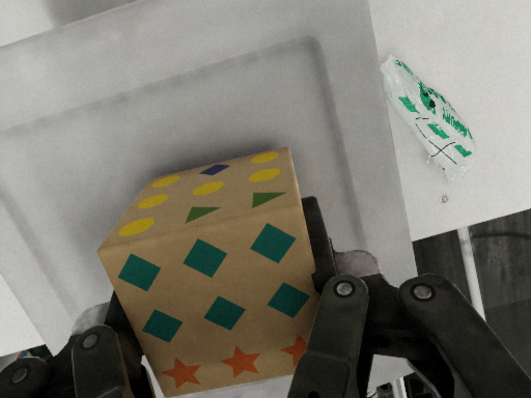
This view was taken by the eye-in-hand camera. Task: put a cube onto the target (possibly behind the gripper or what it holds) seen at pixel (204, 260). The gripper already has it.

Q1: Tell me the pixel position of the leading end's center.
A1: (237, 225)
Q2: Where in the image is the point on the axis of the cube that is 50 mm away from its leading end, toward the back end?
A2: (226, 297)
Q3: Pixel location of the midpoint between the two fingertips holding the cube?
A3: (229, 227)
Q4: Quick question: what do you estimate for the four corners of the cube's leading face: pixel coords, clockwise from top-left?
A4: (148, 178), (288, 144), (317, 268), (192, 294)
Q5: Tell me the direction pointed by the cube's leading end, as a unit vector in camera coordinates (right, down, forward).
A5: [0.00, -0.39, 0.92]
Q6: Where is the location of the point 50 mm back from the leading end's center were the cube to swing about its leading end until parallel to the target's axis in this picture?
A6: (227, 297)
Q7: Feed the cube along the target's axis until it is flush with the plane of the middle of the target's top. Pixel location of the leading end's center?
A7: (237, 222)
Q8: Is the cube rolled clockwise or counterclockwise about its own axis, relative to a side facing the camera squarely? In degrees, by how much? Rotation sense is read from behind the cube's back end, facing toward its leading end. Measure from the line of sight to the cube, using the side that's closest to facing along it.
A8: counterclockwise, 23°
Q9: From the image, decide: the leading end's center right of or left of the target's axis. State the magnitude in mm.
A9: right, 10.8 mm
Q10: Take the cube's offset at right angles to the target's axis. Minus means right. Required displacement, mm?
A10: 10.8 mm
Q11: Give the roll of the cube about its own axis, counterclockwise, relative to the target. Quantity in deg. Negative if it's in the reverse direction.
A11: -2
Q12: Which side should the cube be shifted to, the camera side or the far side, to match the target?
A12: The far side, 21.8 mm.
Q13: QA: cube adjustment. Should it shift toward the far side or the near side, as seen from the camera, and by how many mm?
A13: Far side, 21.8 mm
